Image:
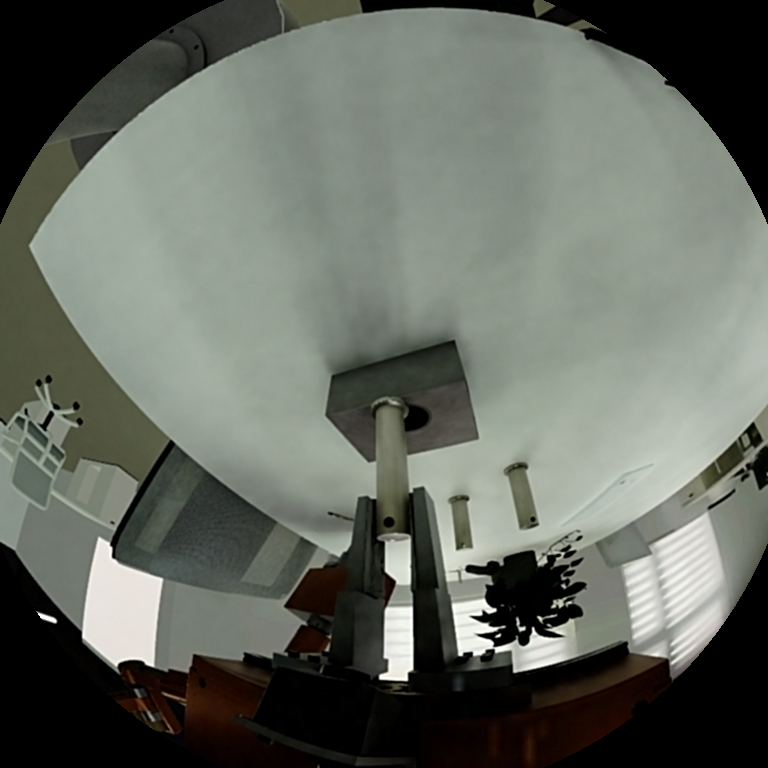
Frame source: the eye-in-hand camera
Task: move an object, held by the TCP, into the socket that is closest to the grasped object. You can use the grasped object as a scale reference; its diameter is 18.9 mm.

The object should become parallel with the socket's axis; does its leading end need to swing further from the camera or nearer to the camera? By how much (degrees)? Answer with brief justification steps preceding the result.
If it were straight, the object would be seen about 52° from end-on
It's seen about 51° from end-on
Its tail end leans 52 - 51 = 1° nearer to the camera, so its leading end points further from the camera
Answer: Nearer, 1°
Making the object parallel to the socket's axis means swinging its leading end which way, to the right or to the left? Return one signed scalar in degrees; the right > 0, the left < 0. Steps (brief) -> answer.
Leading end at (389, 408)
50 mm back along its center line: (393, 506)
If it were straight, that would be at (391, 506)
The difference has a component of 2.1 px to the right
At about 2.53 px/mm, that's 2.1 / 2.53 = 0.8 mm
Its tail end leans asin(0.8 / 50) = 1° that way, so its leading end points to the left
Answer: 1
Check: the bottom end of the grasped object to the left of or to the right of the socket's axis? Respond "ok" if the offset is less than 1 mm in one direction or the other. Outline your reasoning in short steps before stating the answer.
Leading end at (389, 408), socket at (408, 419)
Gap along the axis ≈ 0.2 mm
Pushed straight in, it lands at (389, 408)
Its miss has a component of 18.0 px to the left
Scale that way ≈ 1.98 px/mm
Offset = 18.0 / 1.98 = 9.1 mm
Answer: Left
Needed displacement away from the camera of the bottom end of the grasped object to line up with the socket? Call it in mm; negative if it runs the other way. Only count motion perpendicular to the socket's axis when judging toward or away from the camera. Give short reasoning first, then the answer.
Leading end at (389, 408), socket at (408, 419)
Gap along the axis ≈ 0.2 mm
Pushed straight in, it lands at (389, 408)
Its miss has a component of 11.9 px nearer to the camera
Scale that way ≈ 1.19 px/mm
Offset = 11.9 / 1.19 = 10.0 mm
Answer: 10.0
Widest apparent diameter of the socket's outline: 42 px
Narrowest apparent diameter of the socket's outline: 24 px
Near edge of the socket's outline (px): (407, 406)
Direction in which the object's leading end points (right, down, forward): [-0.02, -0.72, 0.69]
